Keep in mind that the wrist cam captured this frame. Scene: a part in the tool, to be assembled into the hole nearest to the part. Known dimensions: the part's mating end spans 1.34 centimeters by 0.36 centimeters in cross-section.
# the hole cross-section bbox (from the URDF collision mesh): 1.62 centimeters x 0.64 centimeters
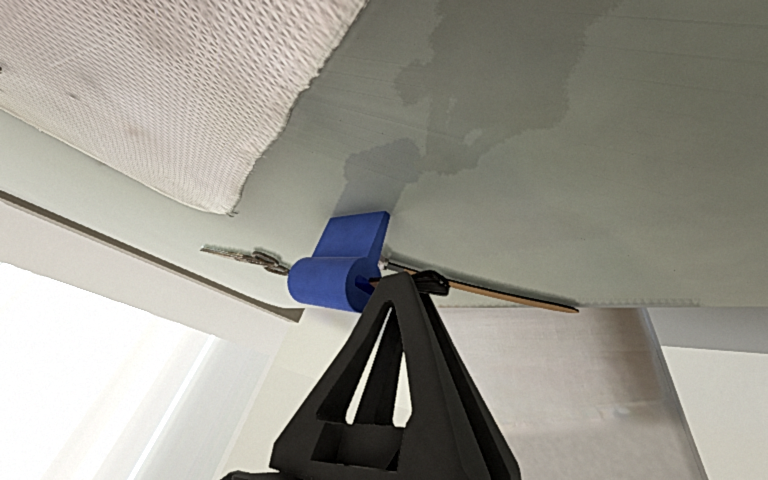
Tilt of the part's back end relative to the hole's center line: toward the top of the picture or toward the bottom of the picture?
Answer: up

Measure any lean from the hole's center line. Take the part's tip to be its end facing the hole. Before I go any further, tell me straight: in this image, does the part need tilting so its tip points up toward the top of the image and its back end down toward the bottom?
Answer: Yes

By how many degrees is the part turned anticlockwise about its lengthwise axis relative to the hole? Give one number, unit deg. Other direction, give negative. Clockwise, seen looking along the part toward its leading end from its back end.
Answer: -8

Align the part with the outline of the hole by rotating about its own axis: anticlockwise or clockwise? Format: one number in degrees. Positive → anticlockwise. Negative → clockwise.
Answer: +8

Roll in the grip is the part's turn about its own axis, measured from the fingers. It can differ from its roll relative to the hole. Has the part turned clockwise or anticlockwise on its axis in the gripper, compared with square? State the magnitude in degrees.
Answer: clockwise, 6°

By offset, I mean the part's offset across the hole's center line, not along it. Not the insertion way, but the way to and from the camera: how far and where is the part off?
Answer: 4.9 mm too far from the camera

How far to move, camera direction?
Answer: 4.9 mm toward the camera.

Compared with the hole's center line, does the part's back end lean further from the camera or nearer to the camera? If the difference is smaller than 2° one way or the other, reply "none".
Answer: none

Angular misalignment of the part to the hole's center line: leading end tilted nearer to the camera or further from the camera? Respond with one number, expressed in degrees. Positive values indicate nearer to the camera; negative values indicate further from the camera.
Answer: 0
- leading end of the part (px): [374, 285]
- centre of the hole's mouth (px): [365, 285]
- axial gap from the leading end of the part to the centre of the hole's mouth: 2.0 mm
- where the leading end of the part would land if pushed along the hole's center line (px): [371, 285]
